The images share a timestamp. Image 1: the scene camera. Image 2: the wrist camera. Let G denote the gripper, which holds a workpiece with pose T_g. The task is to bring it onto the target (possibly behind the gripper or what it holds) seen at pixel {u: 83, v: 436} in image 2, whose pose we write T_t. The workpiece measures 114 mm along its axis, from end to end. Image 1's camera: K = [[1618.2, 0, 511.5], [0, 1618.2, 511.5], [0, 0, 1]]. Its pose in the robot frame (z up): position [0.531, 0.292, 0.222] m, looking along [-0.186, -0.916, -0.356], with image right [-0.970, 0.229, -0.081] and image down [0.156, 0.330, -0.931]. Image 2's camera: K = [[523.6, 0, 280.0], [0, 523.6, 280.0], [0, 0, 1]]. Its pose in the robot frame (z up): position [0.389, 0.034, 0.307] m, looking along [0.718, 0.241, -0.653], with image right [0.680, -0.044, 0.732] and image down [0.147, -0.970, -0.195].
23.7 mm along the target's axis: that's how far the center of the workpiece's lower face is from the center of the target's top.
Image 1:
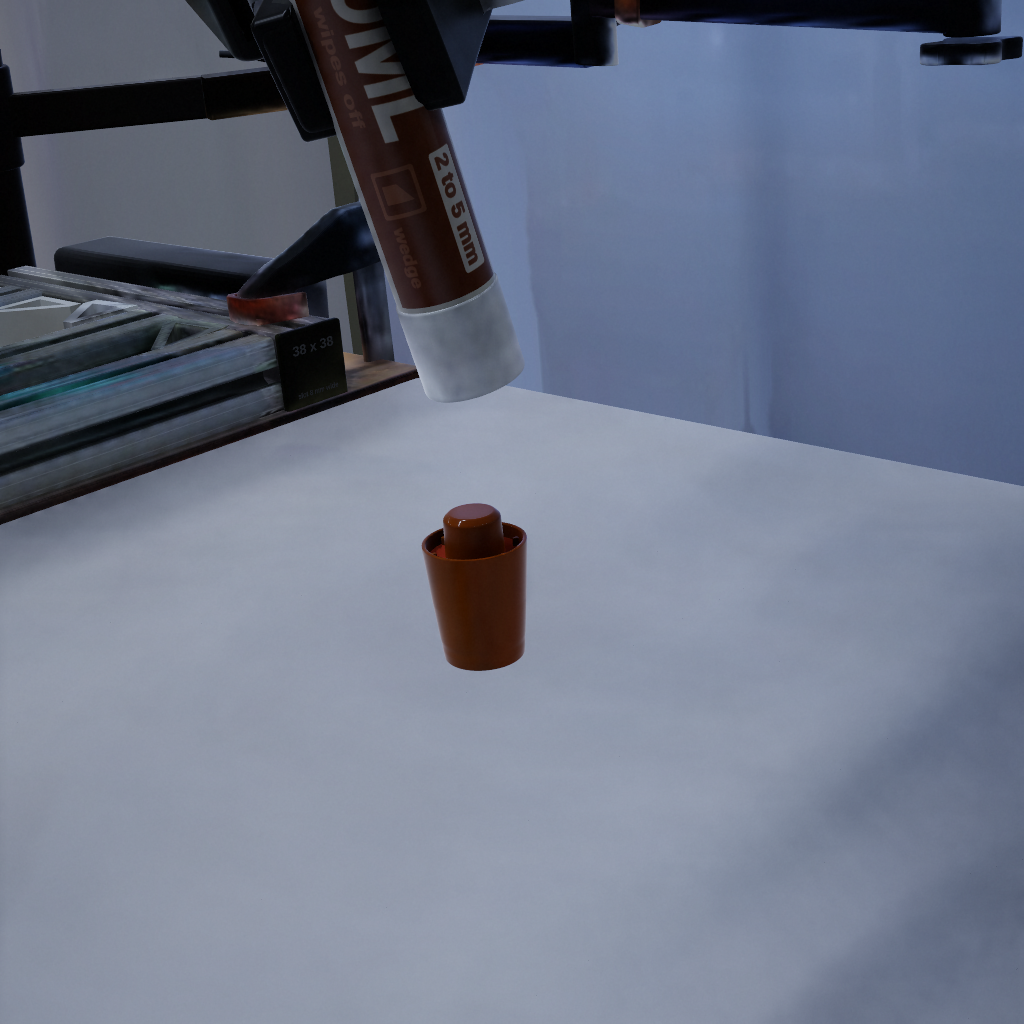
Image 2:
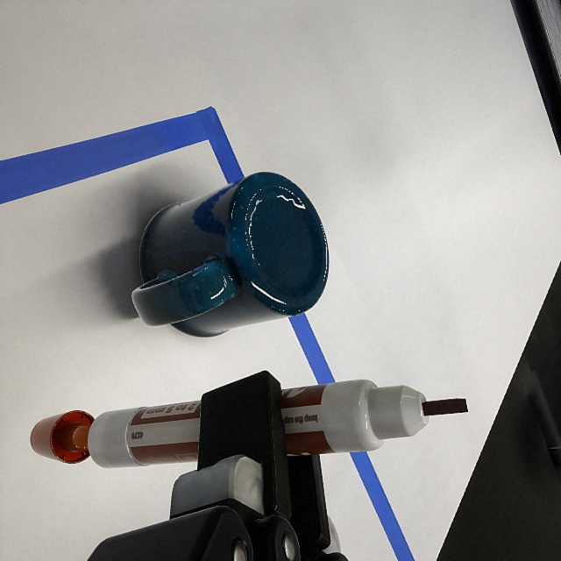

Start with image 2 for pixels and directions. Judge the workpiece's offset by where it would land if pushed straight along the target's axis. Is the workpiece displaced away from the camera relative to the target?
No
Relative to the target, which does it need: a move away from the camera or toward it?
away
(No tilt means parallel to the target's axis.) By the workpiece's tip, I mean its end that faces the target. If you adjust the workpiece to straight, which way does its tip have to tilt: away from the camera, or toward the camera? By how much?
Away from the camera, 13 degrees
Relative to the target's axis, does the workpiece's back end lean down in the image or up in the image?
Up
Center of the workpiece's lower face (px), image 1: [475, 378]
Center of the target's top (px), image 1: [471, 511]
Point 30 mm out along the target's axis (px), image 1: [455, 347]
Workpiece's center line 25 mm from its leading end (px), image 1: [430, 244]
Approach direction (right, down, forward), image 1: [0.08, 0.93, 0.36]
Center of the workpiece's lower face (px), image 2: [109, 439]
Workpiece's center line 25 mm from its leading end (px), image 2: [167, 433]
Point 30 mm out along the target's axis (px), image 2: [128, 436]
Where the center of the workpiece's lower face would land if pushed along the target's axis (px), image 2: [74, 439]
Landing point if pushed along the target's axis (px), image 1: [487, 507]
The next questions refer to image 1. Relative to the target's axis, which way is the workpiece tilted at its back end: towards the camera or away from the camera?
Towards
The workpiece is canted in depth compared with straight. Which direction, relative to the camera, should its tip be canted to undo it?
Toward the camera
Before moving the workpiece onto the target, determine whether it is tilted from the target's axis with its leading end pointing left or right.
Right
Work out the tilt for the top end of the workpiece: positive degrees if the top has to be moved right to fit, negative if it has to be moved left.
+12°
